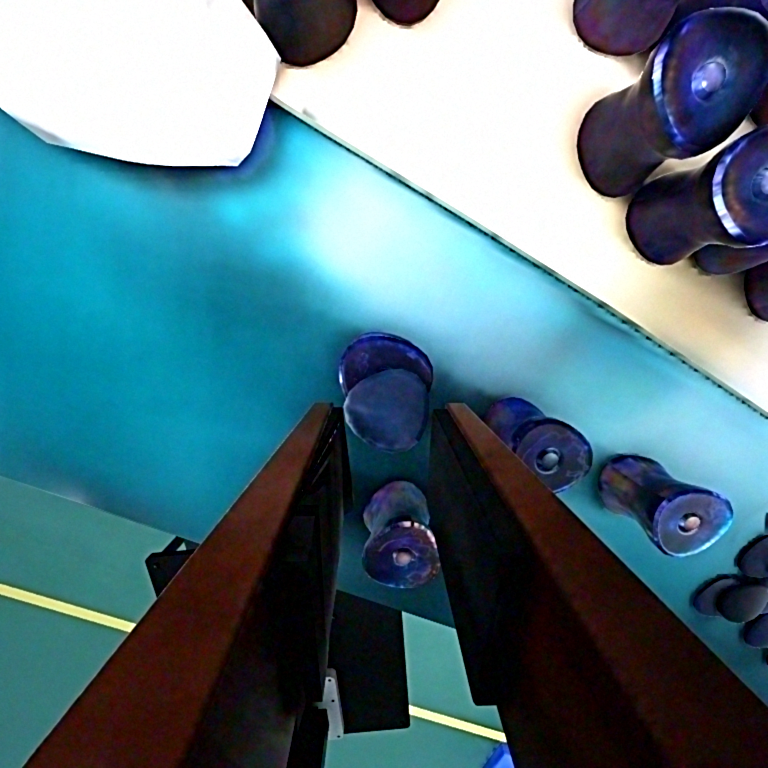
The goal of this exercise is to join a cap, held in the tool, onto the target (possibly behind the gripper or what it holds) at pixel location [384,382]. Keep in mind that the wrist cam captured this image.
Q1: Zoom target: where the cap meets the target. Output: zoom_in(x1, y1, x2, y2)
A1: zoom_in(260, 340, 490, 570)
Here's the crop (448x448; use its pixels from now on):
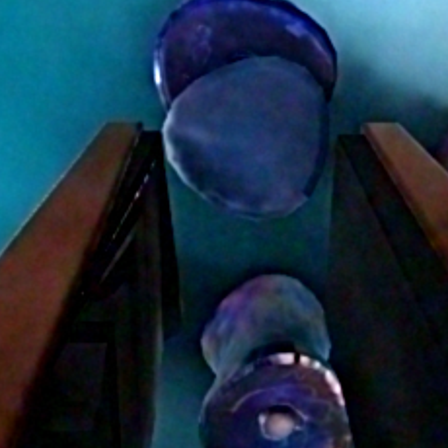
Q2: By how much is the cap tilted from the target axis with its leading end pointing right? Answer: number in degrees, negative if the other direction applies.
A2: -1.0
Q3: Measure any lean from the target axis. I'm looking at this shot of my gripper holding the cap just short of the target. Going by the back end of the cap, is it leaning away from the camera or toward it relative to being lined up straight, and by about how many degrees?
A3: Toward the camera, 5.8°
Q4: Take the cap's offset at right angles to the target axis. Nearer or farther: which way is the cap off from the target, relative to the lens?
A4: Farther
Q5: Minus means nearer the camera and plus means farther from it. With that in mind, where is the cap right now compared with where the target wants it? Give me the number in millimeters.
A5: +6.2 mm
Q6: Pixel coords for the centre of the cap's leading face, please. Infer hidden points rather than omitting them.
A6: (250, 136)
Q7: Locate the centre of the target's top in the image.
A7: (242, 81)
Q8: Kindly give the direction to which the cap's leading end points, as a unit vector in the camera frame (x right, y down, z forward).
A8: [-0.03, -0.12, 0.99]
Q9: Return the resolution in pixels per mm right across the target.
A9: 8.0
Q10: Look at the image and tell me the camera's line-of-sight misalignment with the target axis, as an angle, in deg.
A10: 12.6
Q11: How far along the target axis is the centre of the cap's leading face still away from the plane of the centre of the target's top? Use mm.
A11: Hard to tell when looking along the axis: probably 0 to 11 mm. A side view would settle it.
